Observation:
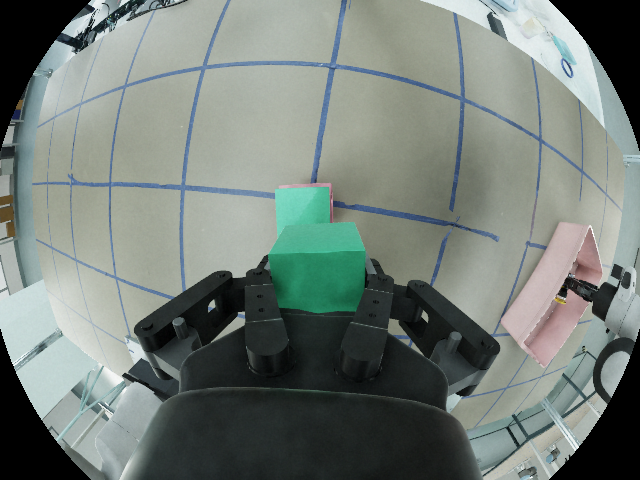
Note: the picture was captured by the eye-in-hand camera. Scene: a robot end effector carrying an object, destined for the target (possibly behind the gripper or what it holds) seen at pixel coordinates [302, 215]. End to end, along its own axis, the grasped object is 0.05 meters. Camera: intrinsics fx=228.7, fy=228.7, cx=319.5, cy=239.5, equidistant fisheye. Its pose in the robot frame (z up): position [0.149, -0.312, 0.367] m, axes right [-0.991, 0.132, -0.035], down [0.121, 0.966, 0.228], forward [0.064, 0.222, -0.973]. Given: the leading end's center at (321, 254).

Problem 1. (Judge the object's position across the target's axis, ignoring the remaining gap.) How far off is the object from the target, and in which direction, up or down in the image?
23.1 mm down
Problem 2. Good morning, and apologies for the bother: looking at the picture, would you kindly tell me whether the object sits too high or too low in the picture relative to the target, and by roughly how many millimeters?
Too low, by 23.1 mm
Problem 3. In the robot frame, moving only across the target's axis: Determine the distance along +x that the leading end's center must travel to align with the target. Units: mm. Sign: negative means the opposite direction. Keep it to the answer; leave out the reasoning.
+14.4
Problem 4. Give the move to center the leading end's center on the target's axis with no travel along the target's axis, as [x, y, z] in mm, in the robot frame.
[14.4, -25.3, 0.0]
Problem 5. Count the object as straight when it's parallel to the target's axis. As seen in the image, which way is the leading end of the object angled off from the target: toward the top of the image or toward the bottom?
top
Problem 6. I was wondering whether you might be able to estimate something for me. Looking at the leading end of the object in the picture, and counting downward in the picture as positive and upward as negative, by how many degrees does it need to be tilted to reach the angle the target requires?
+7°
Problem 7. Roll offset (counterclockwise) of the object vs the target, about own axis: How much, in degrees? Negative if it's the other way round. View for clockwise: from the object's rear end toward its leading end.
+2
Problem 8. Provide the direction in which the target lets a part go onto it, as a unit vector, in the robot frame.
[0.00, 0.00, -1.00]
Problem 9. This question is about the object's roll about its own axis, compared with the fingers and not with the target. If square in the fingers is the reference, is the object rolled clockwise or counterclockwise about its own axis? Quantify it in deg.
6° counterclockwise
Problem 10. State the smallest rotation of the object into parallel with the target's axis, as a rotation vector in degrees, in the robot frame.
[7, -1, 0]
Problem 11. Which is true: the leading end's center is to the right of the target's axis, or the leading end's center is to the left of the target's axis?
Right
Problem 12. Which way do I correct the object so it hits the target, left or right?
left
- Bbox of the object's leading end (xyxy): [284, 221, 354, 283]
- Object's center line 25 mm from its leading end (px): (320, 270)
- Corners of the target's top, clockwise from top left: (274, 188), (329, 186), (330, 243), (277, 244)
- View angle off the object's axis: 24°
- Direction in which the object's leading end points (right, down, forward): [0.03, -0.35, 0.94]
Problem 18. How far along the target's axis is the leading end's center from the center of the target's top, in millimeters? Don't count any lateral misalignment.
Unclear when looking along the axis: roughly 22 to 43 mm. A look from the side would settle it.
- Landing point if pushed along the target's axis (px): (322, 241)
